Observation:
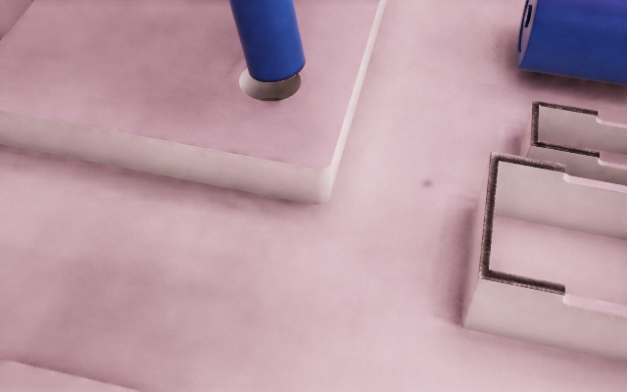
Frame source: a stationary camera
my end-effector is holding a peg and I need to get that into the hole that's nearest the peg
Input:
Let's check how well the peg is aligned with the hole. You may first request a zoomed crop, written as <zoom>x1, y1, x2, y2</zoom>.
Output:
<zoom>190, 0, 350, 160</zoom>
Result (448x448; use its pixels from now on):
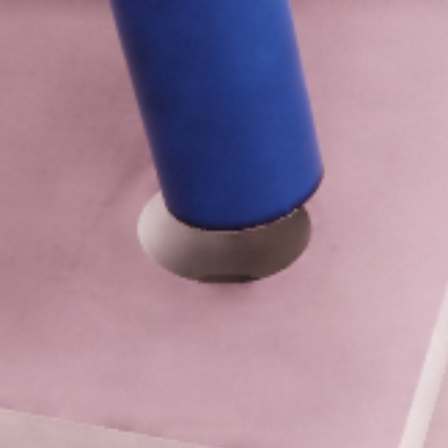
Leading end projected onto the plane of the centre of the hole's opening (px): [244, 247]
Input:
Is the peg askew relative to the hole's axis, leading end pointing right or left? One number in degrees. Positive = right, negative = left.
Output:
+11.1
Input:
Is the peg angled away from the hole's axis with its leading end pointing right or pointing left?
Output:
Right
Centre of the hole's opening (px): [224, 226]
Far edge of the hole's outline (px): [224, 172]
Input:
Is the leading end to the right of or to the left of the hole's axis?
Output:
Right
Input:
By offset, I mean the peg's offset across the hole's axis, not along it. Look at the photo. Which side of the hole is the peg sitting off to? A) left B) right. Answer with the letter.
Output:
B
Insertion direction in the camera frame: [-0.03, 0.67, 0.74]
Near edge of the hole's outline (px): [225, 283]
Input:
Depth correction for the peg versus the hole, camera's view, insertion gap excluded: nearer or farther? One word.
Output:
farther
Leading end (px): [244, 185]
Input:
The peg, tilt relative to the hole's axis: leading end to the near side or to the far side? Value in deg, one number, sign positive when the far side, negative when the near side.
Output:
-3.6
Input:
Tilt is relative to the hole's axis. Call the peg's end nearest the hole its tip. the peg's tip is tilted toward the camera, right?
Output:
yes
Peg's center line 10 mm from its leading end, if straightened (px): [243, 100]
